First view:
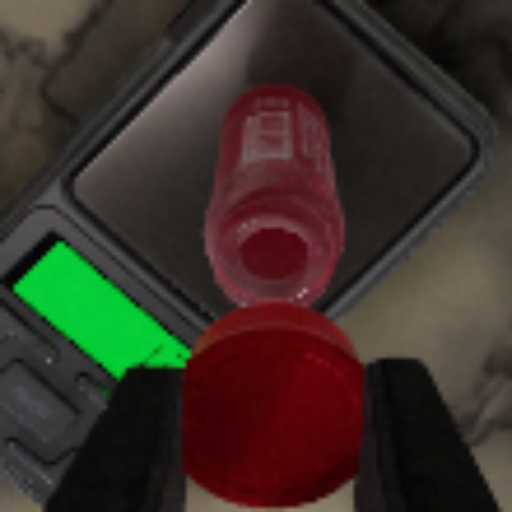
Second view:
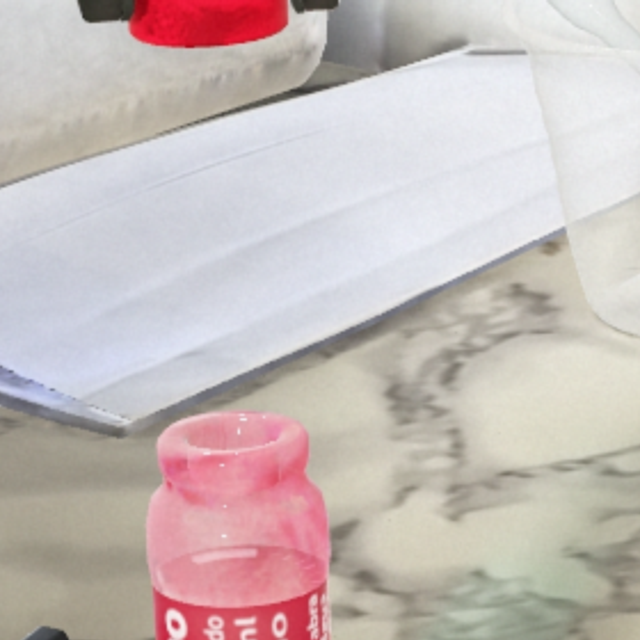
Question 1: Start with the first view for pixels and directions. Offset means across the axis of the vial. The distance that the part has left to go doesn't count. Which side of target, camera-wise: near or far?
Near.
